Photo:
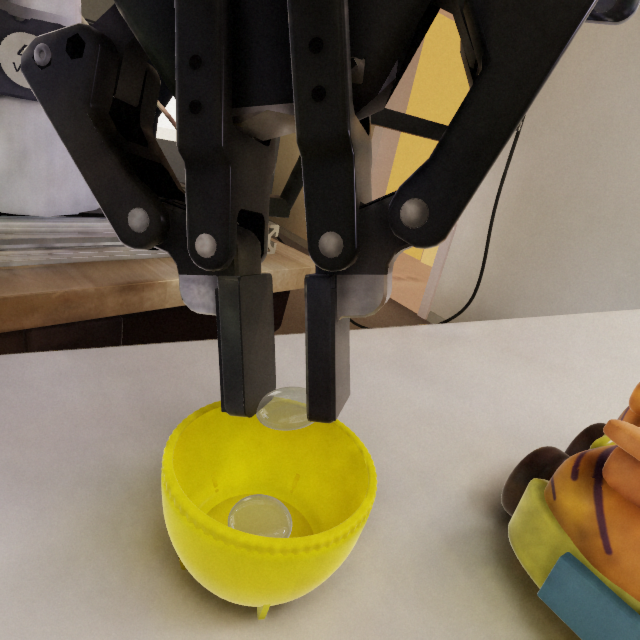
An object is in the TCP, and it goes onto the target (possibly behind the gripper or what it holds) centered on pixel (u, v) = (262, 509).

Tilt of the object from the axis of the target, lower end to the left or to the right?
right
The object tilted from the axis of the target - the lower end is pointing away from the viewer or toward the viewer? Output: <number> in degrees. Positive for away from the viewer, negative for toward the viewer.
-8
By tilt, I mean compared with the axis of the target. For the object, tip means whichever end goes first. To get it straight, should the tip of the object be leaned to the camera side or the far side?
Lean it 8° to the far side.
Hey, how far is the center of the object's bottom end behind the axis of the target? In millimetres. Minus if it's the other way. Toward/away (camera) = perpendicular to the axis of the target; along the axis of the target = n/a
+3
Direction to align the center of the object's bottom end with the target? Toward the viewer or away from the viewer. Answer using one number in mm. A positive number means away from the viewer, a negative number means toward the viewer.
-3
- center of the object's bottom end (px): [289, 416]
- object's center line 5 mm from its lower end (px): [289, 400]
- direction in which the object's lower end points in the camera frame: [0.02, 0.97, 0.24]
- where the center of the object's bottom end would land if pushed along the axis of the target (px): [271, 503]
